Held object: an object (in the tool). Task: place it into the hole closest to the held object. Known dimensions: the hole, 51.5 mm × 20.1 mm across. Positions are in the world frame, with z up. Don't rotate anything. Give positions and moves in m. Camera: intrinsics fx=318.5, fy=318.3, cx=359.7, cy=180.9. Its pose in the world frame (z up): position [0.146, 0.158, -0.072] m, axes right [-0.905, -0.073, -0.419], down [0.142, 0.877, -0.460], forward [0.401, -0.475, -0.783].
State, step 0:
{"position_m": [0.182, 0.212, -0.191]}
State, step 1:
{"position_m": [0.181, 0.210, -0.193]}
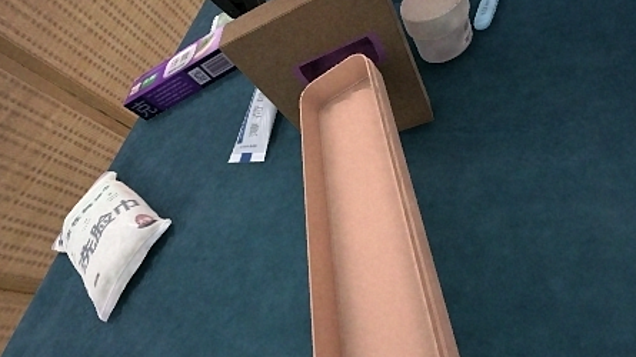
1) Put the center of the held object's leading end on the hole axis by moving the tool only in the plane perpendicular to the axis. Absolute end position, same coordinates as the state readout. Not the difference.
[0.183, 0.210, -0.197]

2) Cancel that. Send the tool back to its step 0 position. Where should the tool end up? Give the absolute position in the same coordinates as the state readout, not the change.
[0.182, 0.212, -0.191]
